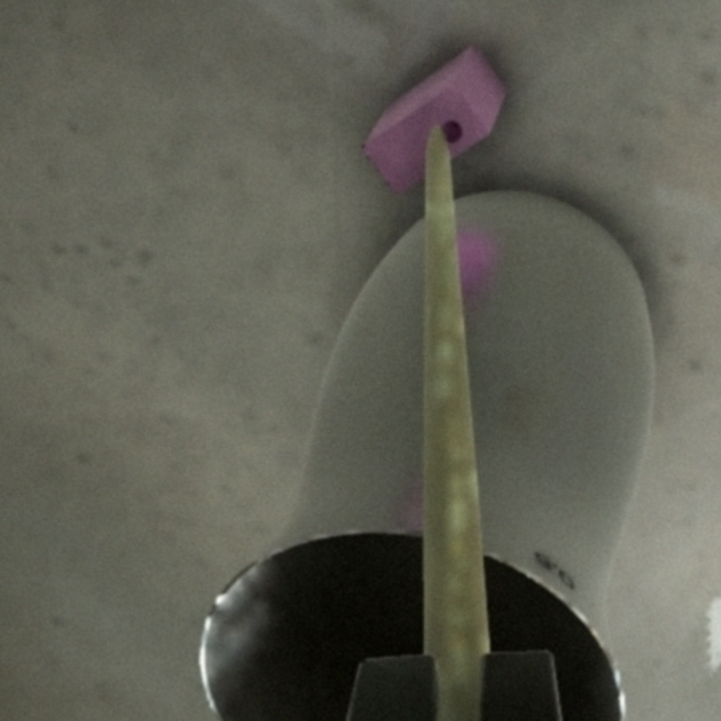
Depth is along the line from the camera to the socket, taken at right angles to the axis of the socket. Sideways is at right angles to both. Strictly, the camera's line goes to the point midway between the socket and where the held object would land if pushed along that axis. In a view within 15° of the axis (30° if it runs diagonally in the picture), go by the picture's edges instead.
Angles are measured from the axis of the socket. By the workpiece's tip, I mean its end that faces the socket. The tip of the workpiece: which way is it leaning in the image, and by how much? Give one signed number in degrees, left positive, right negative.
9°
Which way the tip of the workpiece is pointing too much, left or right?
It points too much to the left.
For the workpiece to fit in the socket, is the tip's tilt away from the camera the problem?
Yes
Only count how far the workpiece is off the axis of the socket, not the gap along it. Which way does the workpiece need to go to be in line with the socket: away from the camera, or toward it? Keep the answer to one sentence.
It needs to go away from the camera.
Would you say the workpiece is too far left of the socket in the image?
Yes
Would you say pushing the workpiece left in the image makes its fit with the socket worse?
Yes
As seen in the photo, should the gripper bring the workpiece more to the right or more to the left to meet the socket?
It should bring it more to the right.
